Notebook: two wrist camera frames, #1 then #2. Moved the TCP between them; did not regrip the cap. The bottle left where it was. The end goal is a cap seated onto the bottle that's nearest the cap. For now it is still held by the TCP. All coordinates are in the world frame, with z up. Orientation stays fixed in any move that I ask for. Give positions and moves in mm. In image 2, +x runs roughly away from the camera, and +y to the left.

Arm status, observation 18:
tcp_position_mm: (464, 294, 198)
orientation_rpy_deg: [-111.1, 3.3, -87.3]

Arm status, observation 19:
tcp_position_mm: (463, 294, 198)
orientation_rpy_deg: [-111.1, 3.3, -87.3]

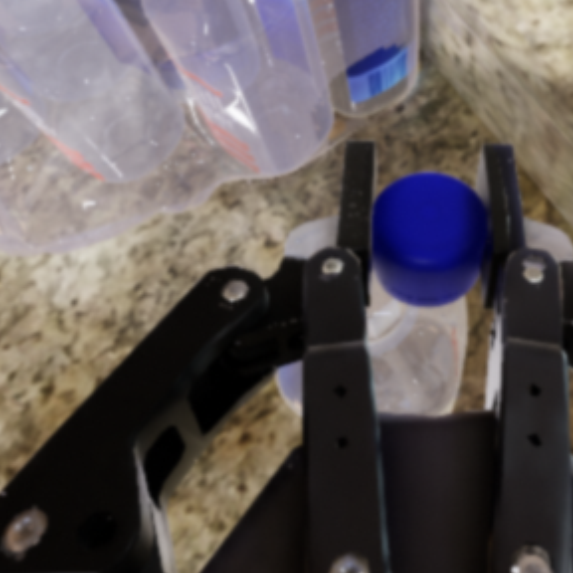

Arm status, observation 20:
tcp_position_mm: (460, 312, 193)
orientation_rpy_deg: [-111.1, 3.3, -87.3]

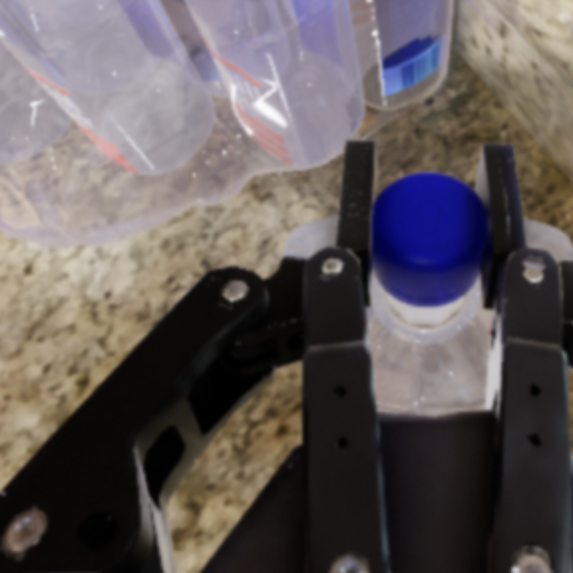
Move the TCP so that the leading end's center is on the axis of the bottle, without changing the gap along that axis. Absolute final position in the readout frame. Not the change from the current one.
(460, 312, 193)

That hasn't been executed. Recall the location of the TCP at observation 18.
(464, 294, 198)
